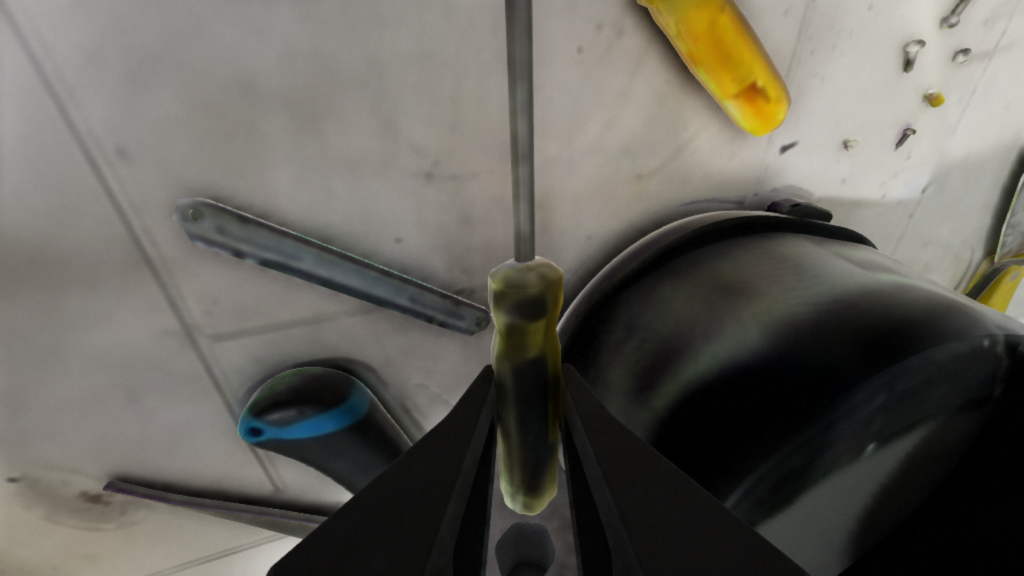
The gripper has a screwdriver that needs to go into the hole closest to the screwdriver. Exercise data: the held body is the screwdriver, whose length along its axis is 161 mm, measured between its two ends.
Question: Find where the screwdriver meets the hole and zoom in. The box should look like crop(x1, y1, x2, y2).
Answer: crop(430, 306, 700, 576)
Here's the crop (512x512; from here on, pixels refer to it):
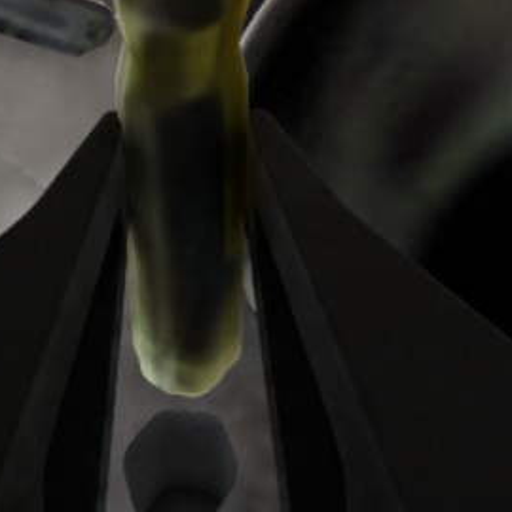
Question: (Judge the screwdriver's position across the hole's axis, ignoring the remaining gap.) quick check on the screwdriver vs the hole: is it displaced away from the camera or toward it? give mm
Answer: away from the camera, 1.5 mm
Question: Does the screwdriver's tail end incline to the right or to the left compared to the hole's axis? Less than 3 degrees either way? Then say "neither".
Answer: neither
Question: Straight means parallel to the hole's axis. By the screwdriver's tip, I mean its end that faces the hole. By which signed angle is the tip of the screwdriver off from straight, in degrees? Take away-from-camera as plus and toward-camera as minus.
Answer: -4°
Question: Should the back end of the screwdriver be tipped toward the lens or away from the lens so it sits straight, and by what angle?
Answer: Toward the lens, 4°
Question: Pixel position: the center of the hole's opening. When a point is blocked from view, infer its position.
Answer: (180, 464)
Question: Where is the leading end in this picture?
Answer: (187, 365)
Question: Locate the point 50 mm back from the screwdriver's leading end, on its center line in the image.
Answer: (182, 152)
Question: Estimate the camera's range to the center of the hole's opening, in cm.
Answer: 18.1 cm
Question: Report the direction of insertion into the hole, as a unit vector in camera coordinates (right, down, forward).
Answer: [0.04, 0.87, 0.49]
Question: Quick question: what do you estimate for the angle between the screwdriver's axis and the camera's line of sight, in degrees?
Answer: 36 degrees
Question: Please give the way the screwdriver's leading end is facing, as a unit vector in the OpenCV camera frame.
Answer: [0.04, 0.90, 0.43]
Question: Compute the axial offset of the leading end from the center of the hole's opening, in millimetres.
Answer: 31.6 mm
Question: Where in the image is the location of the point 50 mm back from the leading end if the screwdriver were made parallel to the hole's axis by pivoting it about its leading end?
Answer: (179, 169)
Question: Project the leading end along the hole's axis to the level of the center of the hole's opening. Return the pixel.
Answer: (190, 456)
